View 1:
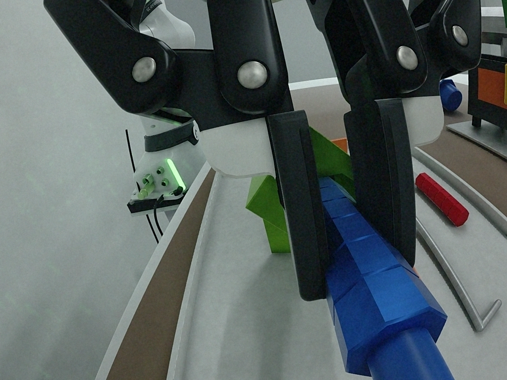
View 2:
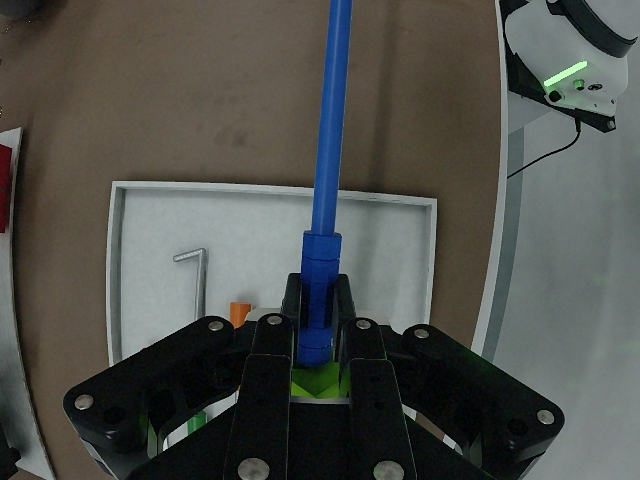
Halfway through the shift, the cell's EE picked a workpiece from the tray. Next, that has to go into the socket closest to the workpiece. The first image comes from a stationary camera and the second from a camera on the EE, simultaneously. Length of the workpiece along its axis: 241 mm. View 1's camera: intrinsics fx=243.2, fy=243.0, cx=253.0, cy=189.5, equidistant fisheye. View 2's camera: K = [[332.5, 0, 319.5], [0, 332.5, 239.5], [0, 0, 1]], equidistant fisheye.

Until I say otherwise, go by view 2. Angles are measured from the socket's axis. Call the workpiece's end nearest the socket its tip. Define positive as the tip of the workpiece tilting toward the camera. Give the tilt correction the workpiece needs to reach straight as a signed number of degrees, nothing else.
-4

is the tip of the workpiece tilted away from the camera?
no

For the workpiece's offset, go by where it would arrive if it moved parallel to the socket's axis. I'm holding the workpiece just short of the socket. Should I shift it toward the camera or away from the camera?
I should shift it away from the camera.

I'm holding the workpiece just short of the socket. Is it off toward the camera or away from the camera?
It's off toward the camera.

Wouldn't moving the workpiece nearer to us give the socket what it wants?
No

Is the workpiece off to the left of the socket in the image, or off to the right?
It's off to the right.

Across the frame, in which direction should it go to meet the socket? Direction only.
left
